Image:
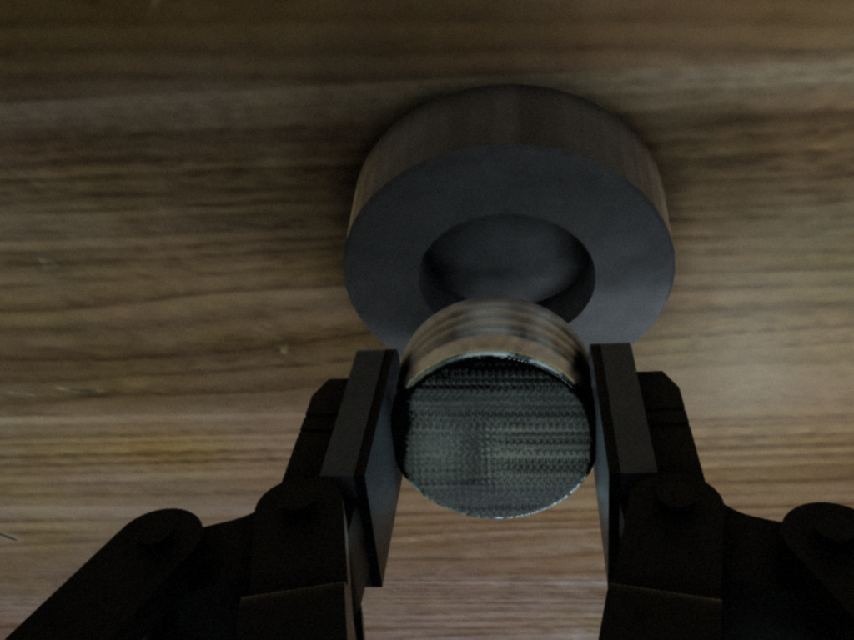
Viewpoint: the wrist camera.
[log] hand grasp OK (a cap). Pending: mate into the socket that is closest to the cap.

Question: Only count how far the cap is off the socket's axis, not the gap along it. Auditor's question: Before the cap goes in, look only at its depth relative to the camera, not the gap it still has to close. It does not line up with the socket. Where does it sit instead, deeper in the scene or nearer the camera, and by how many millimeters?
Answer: Nearer the camera, 5 mm
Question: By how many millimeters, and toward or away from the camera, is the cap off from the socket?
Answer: 5 mm toward the camera.
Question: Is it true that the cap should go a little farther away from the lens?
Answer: Yes
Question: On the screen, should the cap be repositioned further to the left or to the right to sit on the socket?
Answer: It should be repositioned further to the right.
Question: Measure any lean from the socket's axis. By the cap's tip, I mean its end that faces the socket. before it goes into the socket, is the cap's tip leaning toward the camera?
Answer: no
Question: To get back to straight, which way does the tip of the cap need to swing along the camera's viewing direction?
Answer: Toward the camera
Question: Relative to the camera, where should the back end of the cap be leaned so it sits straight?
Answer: Away from the camera
